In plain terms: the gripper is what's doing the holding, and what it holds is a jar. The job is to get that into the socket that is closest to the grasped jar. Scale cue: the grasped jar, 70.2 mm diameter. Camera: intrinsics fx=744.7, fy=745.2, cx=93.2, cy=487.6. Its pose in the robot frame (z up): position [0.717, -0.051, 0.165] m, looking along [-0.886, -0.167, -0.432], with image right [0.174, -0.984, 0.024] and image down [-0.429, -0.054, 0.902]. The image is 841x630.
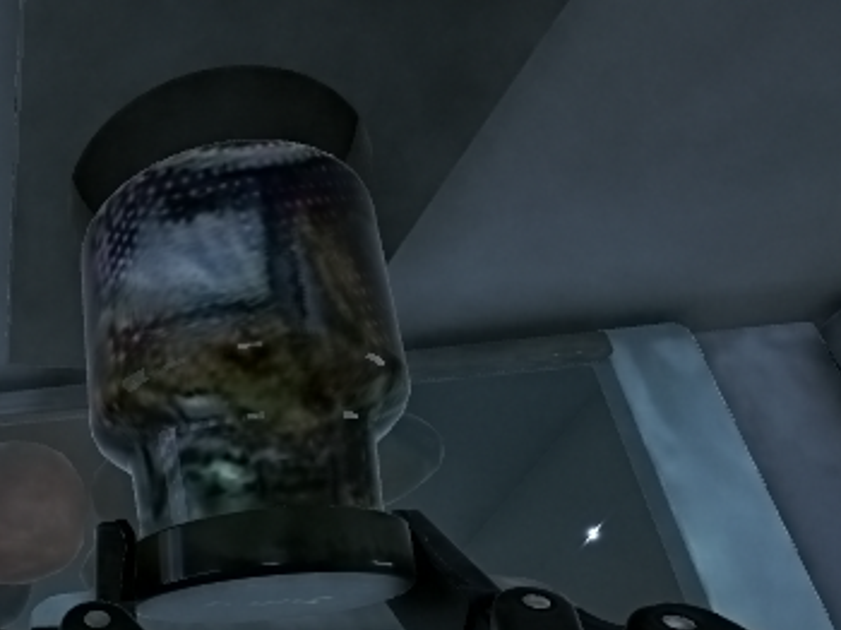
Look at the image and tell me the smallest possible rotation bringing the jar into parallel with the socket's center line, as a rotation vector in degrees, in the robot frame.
[-3, 6, 0]
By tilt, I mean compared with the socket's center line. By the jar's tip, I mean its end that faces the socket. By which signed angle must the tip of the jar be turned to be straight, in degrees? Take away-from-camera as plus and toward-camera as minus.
+7°
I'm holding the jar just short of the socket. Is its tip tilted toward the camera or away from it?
Toward the camera.
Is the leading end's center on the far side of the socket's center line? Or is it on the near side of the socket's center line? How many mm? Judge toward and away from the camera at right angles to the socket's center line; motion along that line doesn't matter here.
far side, 5.2 mm
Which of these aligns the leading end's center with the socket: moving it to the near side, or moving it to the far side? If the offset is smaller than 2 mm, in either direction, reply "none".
near side
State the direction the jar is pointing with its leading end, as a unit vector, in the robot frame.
[0.11, 0.05, -0.99]
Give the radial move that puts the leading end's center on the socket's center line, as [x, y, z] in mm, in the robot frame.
[4.7, 2.3, 0.0]
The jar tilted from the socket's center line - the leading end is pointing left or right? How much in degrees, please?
0 deg
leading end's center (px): [221, 238]
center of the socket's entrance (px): [216, 205]
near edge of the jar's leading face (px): [208, 138]
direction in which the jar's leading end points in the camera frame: [-0.05, -0.95, 0.32]
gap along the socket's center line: 5.8 mm
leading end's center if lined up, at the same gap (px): [219, 223]
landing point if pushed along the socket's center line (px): [219, 221]
